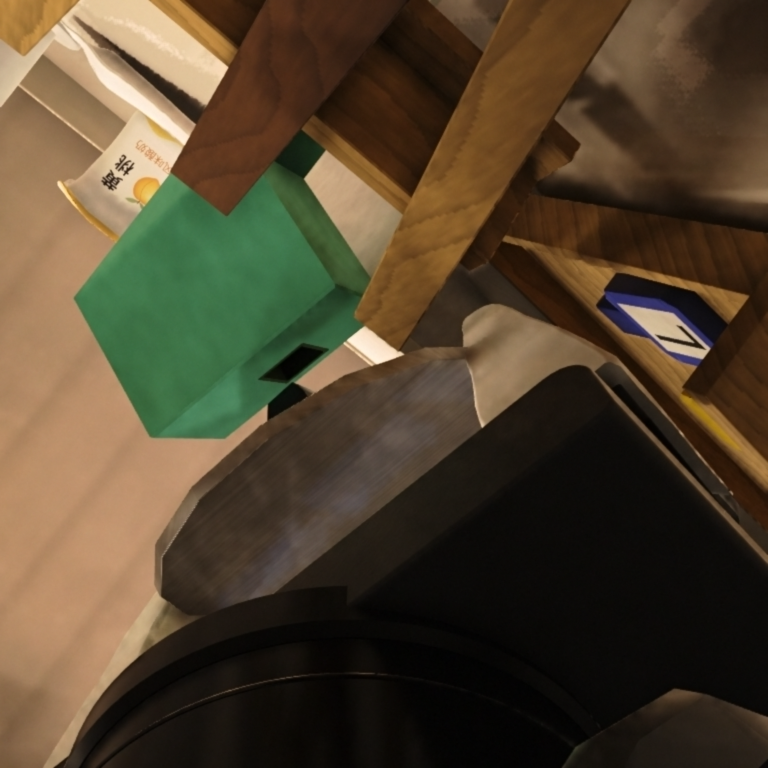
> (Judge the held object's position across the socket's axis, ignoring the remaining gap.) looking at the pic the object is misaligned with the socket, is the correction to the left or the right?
to the right

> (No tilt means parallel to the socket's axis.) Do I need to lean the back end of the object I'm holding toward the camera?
No.

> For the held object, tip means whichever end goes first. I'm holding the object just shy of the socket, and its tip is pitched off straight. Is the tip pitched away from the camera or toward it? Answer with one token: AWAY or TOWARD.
AWAY

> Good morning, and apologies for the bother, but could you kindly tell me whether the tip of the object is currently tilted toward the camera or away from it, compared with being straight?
Away

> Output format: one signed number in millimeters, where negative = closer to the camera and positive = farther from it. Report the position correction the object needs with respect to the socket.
3.6

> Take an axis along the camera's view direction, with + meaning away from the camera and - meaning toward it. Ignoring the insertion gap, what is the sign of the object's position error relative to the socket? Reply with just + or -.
-

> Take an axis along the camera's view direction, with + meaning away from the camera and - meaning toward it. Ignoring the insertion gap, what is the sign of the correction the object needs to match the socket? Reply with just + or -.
+
